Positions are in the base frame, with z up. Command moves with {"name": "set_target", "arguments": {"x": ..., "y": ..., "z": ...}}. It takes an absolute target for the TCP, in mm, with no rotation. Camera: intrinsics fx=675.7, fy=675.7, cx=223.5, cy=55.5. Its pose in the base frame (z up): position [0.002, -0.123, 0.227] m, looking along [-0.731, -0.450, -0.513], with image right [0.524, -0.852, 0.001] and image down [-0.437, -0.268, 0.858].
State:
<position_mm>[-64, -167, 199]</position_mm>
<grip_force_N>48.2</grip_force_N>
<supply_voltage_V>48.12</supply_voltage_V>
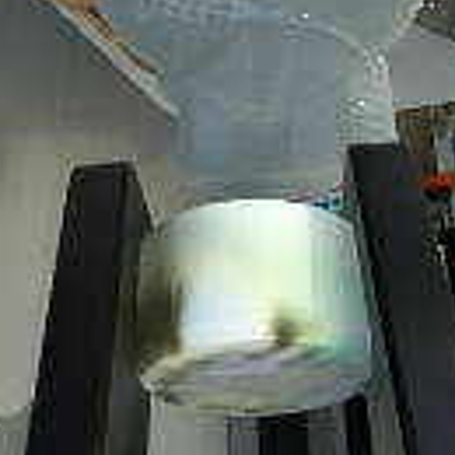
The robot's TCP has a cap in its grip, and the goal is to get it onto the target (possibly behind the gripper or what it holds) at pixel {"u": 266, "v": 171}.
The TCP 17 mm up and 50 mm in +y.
{"name": "set_target", "arguments": {"x": -64, "y": -117, "z": 216}}
